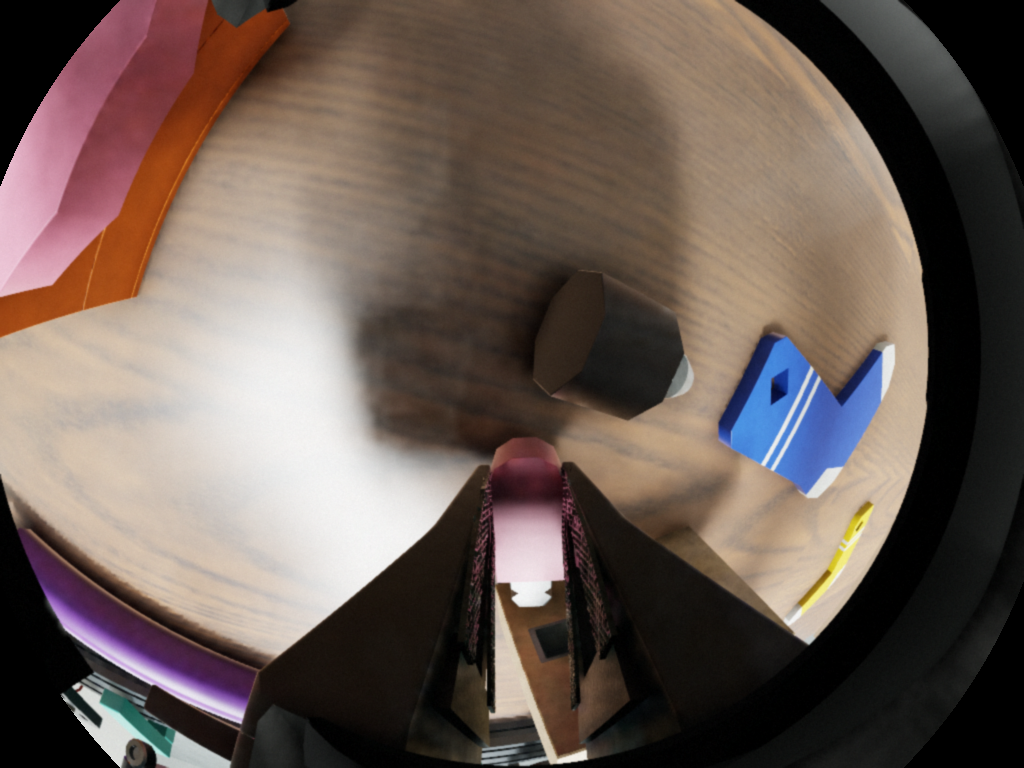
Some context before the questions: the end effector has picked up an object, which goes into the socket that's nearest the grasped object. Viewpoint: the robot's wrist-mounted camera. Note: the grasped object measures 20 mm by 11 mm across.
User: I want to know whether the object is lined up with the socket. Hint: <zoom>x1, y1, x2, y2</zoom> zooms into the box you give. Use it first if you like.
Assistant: <zoom>370, 380, 670, 680</zoom>
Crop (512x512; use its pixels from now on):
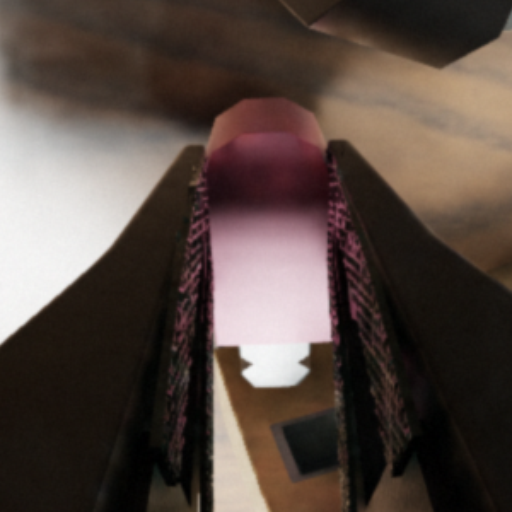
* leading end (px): (276, 378)
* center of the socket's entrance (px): (342, 435)
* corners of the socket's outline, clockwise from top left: (280, 427), (380, 397), (405, 441), (300, 475)
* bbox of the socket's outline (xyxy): [280, 397, 405, 475]
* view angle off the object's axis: 39 degrees
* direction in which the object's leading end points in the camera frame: [0.06, 0.95, 0.30]
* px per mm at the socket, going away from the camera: 4.1
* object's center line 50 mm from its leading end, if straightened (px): (268, 173)
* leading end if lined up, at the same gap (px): (345, 408)
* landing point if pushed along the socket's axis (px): (277, 406)

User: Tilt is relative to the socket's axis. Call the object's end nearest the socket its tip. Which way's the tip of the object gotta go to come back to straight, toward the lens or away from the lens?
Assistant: Away

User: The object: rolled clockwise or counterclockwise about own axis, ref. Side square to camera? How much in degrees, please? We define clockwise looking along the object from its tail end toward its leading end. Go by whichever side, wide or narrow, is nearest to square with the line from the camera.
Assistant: clockwise, 1 degree

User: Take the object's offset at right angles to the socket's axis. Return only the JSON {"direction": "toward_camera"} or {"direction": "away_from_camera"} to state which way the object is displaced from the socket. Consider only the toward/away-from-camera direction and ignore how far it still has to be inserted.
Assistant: {"direction": "away_from_camera"}

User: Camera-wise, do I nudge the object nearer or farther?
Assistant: nearer

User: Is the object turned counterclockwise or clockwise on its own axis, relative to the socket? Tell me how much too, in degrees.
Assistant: clockwise, 16 degrees

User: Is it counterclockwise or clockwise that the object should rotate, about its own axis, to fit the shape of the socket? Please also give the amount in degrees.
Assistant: counterclockwise, 16 degrees

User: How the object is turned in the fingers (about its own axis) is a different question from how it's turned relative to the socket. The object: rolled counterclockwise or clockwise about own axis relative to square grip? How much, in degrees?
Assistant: clockwise, 1 degree
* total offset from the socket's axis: 15.1 mm
